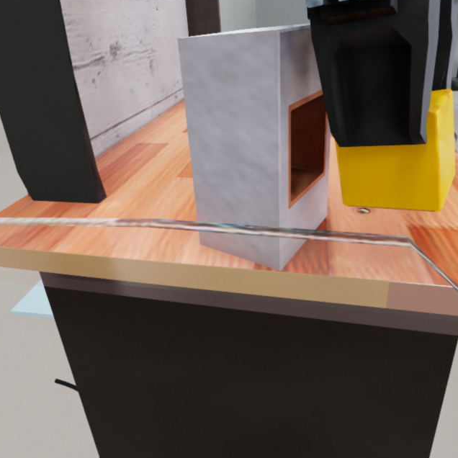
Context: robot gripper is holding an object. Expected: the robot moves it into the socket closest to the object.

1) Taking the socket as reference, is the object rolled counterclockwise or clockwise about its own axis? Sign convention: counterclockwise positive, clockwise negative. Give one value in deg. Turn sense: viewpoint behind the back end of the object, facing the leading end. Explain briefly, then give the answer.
Across its leading end, its midline runs from (346, 108) to (356, 189)
Matched to the socket, that would run from (346, 108) to (356, 190)
So it's rolled about 2° counterclockwise
So: 2

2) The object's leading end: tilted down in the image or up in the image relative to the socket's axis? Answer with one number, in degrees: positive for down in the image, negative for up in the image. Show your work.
Leading end at (351, 150)
20 mm back along its center line: (417, 147)
If it were straight, that would be at (416, 157)
The difference has a component of 9.8 px up in the image
At about 3.22 px/mm, that's 9.8 / 3.22 = 3.0 mm
Its back end leans asin(3.0 / 20) = 9° that way, so its leading end points down in the image
So: 9

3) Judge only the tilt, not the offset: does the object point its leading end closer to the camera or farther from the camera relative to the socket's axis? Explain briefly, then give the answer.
If it were straight, the object would be seen about 75° from end-on
It's seen about 71° from end-on
Its back end leans 75 - 71 = 4° closer to the camera, so its leading end points farther from the camera
So: Farther
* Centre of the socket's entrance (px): (309, 145)
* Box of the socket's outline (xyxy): [290, 91, 326, 202]
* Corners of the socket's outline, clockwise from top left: (290, 110), (326, 91), (323, 172), (290, 202)
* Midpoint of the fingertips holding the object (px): (393, 129)
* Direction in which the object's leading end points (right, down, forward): [-0.76, -0.02, 0.65]
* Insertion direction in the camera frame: [-0.79, -0.17, 0.58]
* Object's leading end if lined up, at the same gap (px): (352, 149)
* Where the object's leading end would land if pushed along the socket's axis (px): (309, 145)
